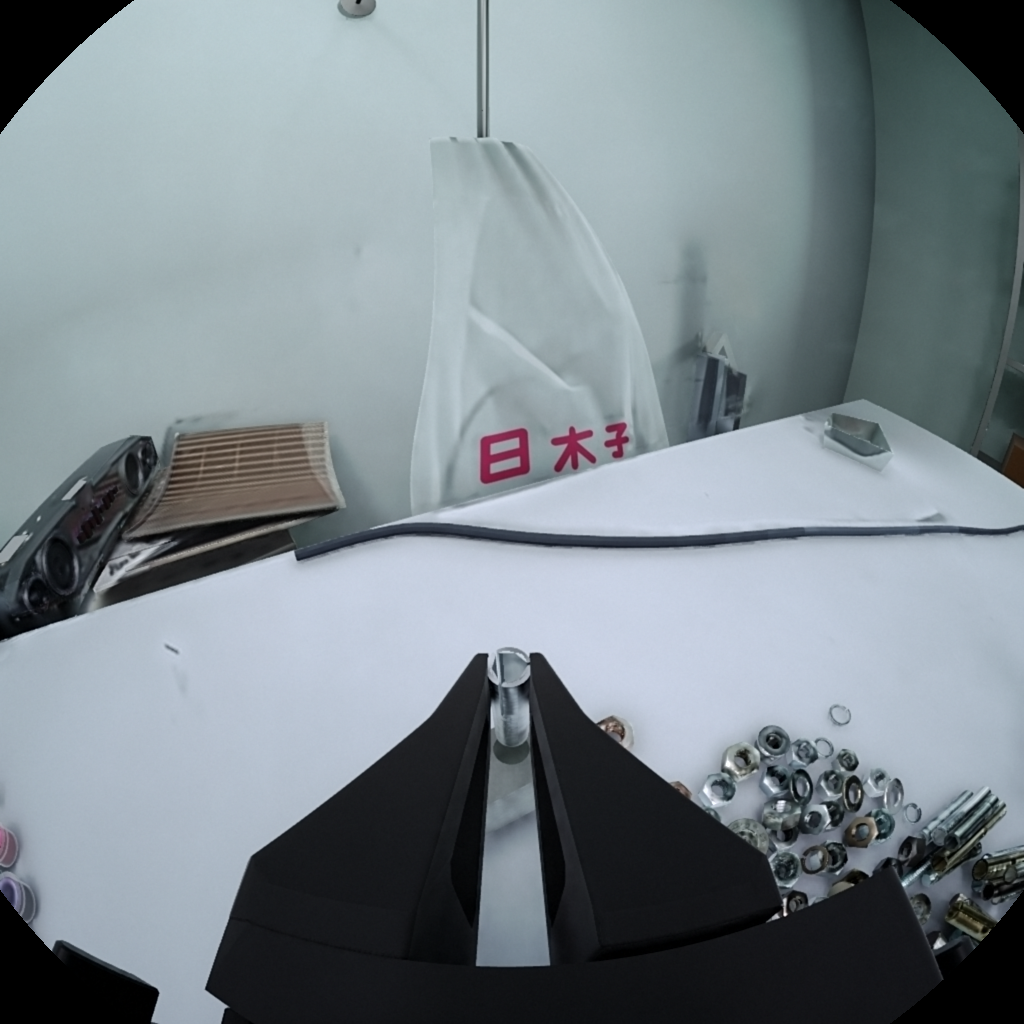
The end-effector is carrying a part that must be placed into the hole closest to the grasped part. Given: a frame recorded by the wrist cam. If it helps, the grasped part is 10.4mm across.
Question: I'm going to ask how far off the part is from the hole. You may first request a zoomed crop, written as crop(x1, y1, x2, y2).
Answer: crop(410, 650, 580, 820)
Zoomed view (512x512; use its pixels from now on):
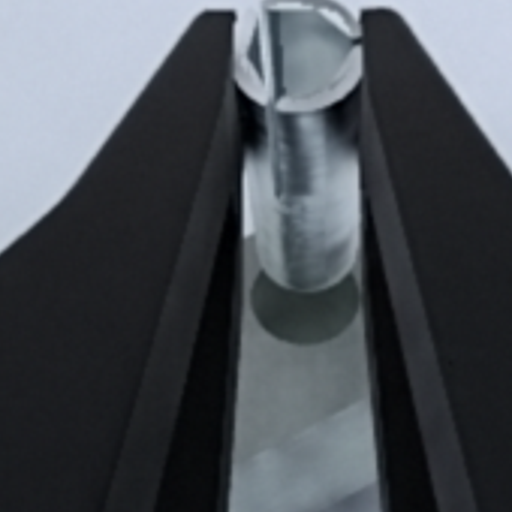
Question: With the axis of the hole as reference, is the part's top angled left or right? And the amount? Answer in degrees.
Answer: Left, 1°
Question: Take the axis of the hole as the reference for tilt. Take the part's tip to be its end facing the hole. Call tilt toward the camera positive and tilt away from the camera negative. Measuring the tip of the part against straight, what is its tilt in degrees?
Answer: -9°
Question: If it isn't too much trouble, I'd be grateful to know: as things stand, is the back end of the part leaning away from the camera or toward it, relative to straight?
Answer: Toward
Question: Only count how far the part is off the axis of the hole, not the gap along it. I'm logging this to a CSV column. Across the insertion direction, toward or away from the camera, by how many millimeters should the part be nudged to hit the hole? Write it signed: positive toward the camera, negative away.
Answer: 2.6
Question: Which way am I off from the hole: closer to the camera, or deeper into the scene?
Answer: Deeper into the scene.
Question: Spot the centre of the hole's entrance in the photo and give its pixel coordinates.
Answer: (305, 297)
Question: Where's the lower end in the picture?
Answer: (307, 246)
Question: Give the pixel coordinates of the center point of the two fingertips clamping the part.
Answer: (299, 64)
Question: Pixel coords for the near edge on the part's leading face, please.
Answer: (307, 291)
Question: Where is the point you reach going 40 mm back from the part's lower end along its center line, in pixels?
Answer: (298, 88)
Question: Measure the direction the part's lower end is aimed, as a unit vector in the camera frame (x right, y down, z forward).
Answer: [0.02, 0.74, 0.68]
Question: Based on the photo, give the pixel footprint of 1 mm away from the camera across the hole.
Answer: 7.9
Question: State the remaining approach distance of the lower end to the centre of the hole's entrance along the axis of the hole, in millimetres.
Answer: 7.5 mm
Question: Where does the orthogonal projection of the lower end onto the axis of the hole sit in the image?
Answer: (304, 267)
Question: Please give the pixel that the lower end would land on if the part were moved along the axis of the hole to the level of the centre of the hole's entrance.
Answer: (307, 276)
